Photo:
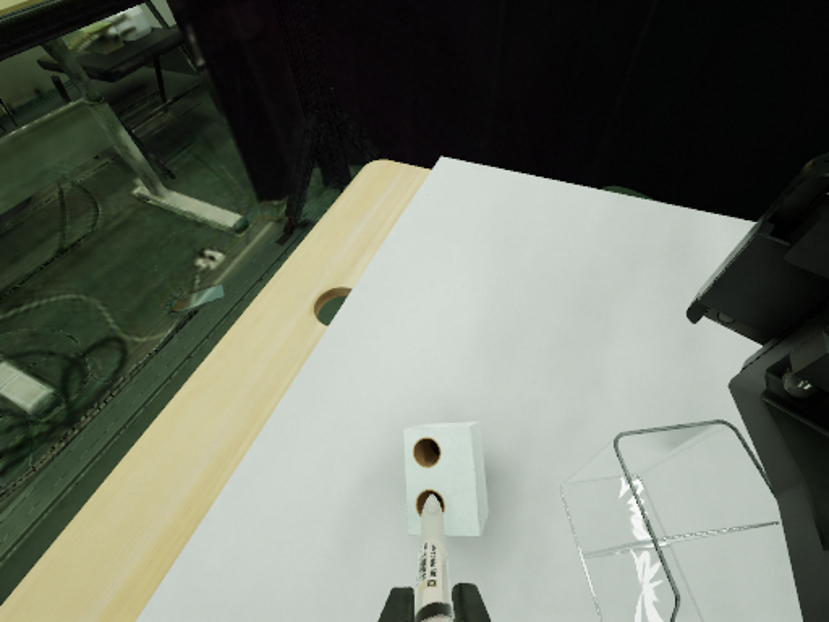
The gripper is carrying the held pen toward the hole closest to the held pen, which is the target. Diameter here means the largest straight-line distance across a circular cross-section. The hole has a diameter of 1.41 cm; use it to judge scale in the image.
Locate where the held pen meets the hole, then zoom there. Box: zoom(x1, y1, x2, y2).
zoom(350, 410, 520, 580)
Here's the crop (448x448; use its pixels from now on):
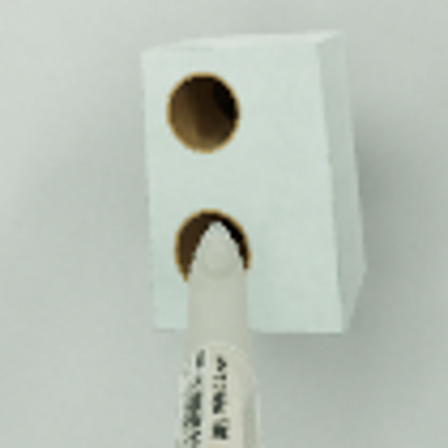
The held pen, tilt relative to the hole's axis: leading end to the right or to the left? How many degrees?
Left, 13 degrees
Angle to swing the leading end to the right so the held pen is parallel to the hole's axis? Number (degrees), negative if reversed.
+13
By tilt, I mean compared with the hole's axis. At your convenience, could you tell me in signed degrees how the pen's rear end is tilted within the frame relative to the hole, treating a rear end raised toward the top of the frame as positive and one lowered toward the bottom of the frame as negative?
-7°
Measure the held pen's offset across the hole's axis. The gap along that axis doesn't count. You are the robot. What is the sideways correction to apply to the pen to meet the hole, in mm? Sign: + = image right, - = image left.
-1.8 mm
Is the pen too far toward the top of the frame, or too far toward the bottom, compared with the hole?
Too far toward the top
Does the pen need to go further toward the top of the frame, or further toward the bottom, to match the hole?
Further toward the bottom
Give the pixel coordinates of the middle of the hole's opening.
(211, 252)
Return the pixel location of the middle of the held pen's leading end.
(217, 232)
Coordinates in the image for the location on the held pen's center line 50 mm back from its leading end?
(218, 360)
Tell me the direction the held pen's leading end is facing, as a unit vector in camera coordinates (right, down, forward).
[0.04, 0.11, 0.99]
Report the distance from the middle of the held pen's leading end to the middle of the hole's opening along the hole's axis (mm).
2.8 mm
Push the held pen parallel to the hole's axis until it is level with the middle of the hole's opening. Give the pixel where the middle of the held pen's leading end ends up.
(220, 228)
